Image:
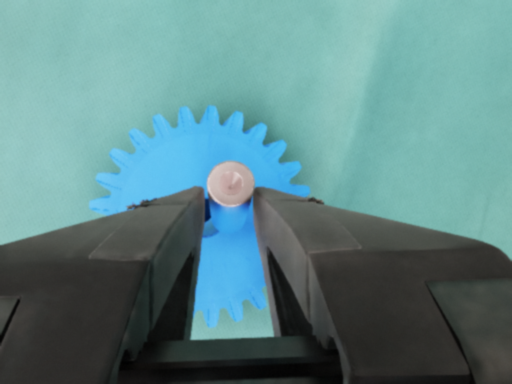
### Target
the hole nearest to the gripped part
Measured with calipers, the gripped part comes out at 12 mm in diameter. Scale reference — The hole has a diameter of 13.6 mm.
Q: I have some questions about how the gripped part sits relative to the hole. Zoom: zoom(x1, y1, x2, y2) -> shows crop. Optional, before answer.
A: zoom(170, 160, 300, 290)
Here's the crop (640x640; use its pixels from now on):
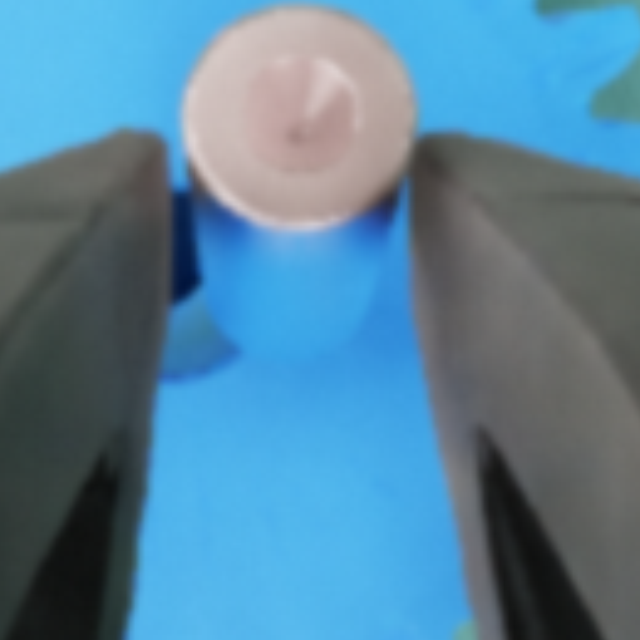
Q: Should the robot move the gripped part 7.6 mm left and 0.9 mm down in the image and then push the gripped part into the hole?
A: Not yet. Tilt the gripped part's tail end 5° right and 15° down in the image, pivoting on its leading end. Then make that move, and guide it straight in.
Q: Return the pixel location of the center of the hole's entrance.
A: x=172, y=283
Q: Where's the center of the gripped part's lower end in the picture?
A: x=287, y=279
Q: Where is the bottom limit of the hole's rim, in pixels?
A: x=173, y=376
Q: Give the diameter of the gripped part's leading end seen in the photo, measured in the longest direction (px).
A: 170 px
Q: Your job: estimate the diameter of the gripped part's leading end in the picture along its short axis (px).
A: 166 px
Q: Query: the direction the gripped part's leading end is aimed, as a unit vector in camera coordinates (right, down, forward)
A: [-0.07, 0.22, 0.97]
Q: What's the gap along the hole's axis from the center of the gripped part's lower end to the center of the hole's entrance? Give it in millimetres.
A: Unclear from nearly end-on: about 0 to 16 mm. A look from the side would settle it.
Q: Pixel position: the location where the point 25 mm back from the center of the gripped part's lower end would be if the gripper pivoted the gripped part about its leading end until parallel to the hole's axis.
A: x=333, y=314
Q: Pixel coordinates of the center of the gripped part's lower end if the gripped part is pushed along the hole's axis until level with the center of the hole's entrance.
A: x=275, y=269
